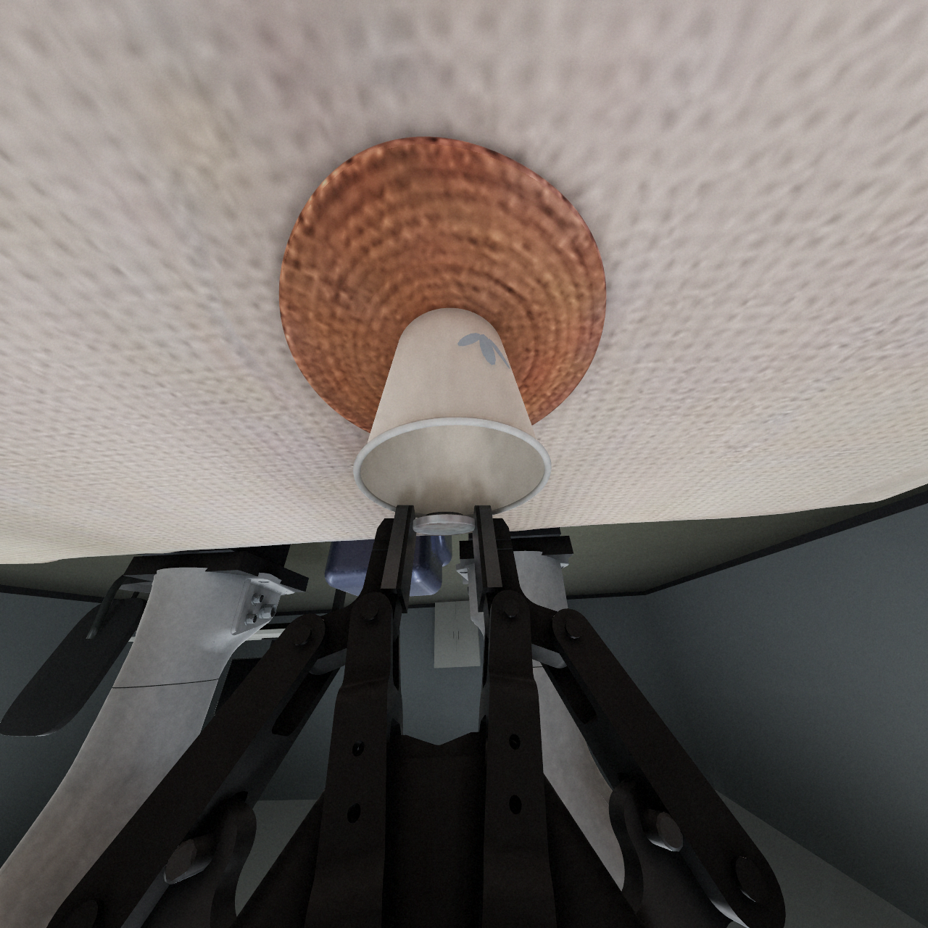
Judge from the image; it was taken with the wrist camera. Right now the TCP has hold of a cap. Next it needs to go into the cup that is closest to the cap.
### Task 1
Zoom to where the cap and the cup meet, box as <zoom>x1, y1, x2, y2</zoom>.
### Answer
<zoom>270, 310, 600, 640</zoom>
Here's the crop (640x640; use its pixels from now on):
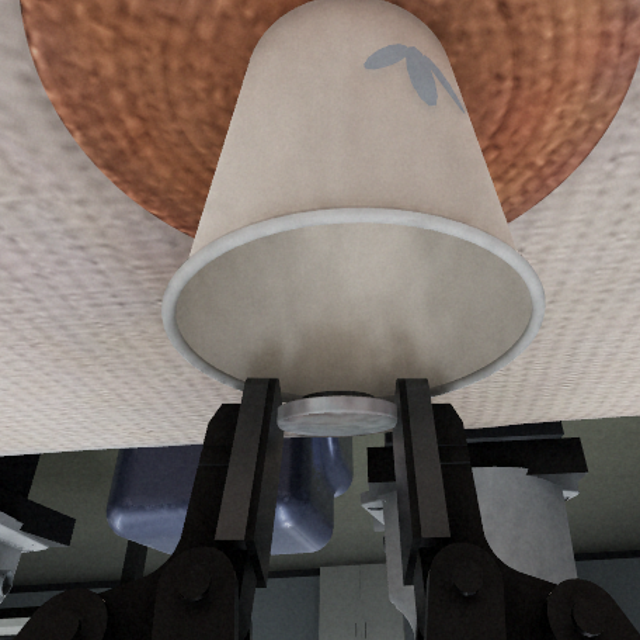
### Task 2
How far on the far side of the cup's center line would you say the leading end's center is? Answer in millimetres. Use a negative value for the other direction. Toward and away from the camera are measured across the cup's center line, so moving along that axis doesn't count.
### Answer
+24.5
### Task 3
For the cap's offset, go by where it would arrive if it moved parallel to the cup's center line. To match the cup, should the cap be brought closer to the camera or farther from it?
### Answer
Closer
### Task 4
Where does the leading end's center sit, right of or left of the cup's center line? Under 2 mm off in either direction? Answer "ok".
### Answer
Left
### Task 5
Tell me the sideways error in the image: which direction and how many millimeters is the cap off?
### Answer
Left, 4.2 mm
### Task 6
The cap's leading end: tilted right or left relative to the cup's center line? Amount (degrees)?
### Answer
0°
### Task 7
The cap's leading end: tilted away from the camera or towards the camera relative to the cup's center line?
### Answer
Towards
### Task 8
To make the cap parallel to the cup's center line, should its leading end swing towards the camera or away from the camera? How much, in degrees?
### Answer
9° away
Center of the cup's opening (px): (356, 339)
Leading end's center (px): (338, 399)
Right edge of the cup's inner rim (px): (527, 336)
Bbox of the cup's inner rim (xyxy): [175, 225, 532, 405]
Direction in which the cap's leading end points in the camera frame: [-0.03, -0.92, 0.40]
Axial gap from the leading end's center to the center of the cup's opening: 2.4 mm
